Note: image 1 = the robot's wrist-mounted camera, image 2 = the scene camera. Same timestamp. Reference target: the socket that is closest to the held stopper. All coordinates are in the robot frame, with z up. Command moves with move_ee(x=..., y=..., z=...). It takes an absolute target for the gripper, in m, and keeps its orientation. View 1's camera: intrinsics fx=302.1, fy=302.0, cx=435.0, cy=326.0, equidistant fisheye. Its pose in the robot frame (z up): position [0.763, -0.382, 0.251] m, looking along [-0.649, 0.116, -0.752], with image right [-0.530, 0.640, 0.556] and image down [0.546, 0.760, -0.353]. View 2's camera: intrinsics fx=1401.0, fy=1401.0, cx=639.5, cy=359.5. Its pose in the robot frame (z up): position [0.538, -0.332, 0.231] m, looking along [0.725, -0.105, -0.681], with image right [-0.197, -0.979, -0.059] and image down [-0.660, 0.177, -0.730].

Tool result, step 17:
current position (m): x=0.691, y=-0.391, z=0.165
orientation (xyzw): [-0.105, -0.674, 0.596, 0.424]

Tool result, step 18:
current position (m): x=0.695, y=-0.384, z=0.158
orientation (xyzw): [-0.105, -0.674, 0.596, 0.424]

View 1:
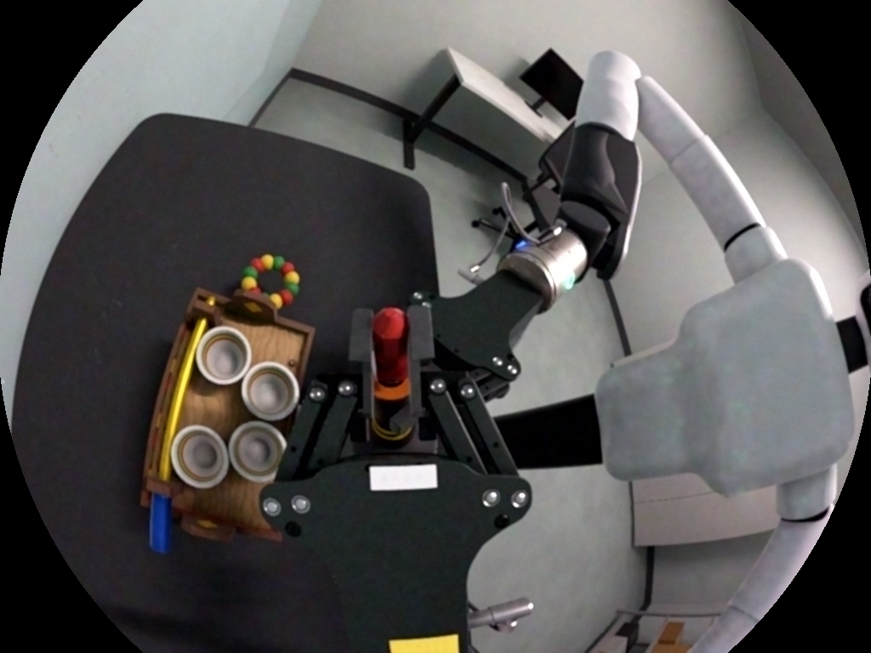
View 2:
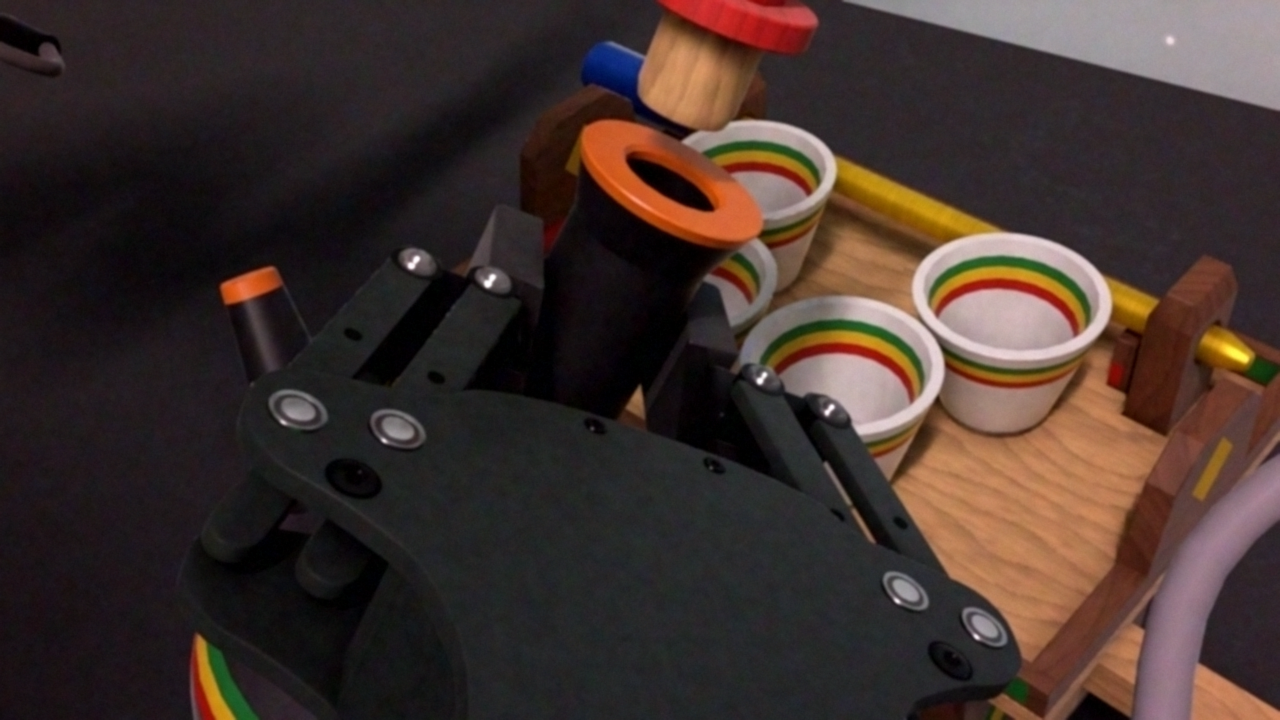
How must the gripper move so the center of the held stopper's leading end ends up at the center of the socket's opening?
move_ee(x=0.692, y=-0.382, z=0.150)
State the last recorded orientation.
[-0.105, -0.674, 0.596, 0.424]
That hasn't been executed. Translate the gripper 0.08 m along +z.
move_ee(x=0.695, y=-0.384, z=0.238)
